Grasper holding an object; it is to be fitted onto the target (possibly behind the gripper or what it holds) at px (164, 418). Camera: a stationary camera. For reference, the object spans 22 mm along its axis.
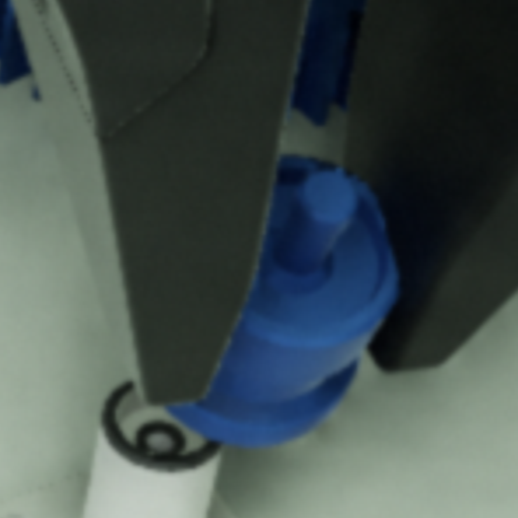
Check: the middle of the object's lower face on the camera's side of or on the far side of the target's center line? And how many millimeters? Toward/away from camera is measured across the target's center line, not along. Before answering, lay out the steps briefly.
Bottom at (243, 350), target at (164, 418)
Gap along the axis ≈ 3.5 mm
Pushed straight on, it lands at (235, 385)
Its miss has a component of 47.2 px away from the camera
Scale that way ≈ 11.07 px/mm
Offset = 47.2 / 11.07 = 4.3 mm
=> 4.3 mm to the far side

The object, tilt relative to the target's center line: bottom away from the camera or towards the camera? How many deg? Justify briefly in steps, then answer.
If it were straight, the object would be seen about 43° from end-on
It's seen about 29° from end-on
Its top leans 43 - 29 = 14° towards the camera, so its bottom points away from the camera
=> 14° away

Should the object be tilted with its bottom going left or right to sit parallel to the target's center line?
Right

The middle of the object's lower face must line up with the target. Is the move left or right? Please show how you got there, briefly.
Bottom at (243, 350), target at (164, 418)
Gap along the axis ≈ 3.5 mm
Pushed straight on, it lands at (235, 385)
Its miss has a component of 61.5 px right
Scale that way ≈ 14.94 px/mm
Offset = 61.5 / 14.94 = 4.1 mm
=> Left

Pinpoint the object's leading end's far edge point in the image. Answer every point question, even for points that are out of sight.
(267, 256)

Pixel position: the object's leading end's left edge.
(136, 322)

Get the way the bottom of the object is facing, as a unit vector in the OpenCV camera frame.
[-0.07, 0.35, 0.93]

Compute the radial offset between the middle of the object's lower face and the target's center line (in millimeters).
5.9
